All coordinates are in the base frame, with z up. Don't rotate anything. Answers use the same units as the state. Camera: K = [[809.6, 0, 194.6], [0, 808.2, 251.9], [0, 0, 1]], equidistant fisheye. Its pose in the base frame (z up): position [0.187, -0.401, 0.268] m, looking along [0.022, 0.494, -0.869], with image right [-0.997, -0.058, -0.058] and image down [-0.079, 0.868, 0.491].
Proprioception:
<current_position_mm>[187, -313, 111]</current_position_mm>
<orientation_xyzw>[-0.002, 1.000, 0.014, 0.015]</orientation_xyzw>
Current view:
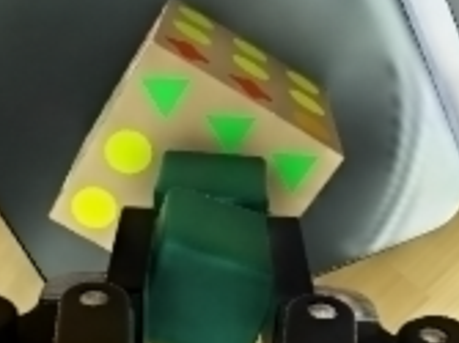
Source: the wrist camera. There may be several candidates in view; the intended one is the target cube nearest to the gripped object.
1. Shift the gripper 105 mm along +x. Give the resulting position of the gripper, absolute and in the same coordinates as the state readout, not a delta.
[292, -313, 111]

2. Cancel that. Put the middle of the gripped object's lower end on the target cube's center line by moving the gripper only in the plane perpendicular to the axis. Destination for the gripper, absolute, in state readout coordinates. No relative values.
[187, -313, 111]
